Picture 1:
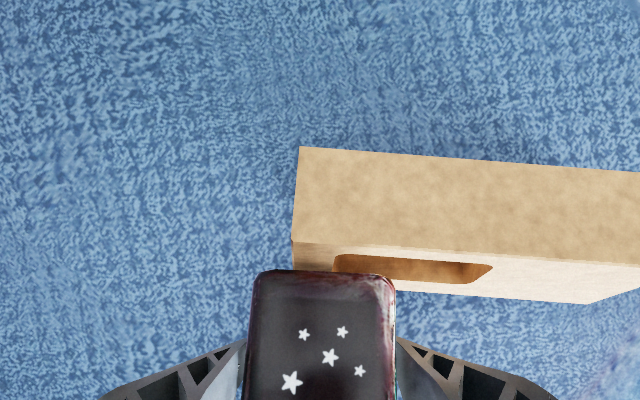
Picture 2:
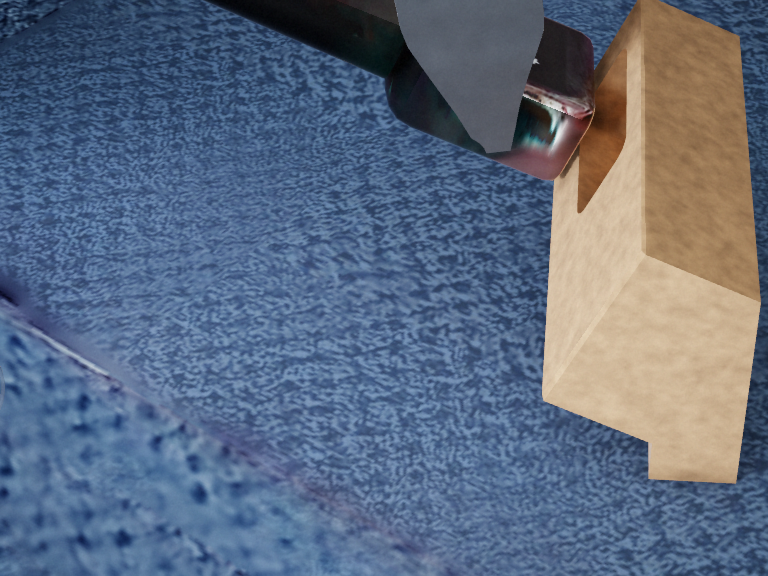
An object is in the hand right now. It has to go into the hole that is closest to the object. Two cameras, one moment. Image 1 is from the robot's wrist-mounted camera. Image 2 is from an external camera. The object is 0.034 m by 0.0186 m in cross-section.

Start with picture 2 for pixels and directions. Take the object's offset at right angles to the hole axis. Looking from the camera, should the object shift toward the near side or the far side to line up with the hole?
Near side
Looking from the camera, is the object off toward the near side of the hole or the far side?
Far side
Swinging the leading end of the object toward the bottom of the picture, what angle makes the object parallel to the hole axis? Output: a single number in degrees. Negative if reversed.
+0.9
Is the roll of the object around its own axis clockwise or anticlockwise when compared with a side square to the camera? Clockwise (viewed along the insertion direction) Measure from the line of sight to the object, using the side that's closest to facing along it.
Clockwise
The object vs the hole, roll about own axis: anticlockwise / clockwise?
Anticlockwise
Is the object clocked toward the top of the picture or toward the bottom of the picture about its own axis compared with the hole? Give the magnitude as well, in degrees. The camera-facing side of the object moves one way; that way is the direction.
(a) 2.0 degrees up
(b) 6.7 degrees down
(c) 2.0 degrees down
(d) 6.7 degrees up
a
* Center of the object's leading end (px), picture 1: (324, 279)
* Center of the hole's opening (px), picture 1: (407, 270)
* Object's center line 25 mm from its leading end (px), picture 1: (319, 386)
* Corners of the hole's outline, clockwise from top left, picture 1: (336, 252), (498, 265), (468, 285), (330, 274)
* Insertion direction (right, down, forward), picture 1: [0.07, -0.92, 0.39]
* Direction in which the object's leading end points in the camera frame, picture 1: [0.05, -0.92, 0.38]
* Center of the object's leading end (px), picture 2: (574, 109)
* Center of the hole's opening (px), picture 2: (602, 129)
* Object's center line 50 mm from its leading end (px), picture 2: (346, 16)
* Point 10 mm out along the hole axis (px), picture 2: (555, 109)
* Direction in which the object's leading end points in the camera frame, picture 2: [0.92, 0.35, 0.19]
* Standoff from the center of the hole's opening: 0.13 cm
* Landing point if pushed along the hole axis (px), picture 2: (580, 112)
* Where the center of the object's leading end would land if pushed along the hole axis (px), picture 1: (324, 274)
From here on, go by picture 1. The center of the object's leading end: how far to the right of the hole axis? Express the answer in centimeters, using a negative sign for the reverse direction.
-2.01
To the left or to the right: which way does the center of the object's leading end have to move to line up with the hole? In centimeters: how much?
Right, 2.01 cm
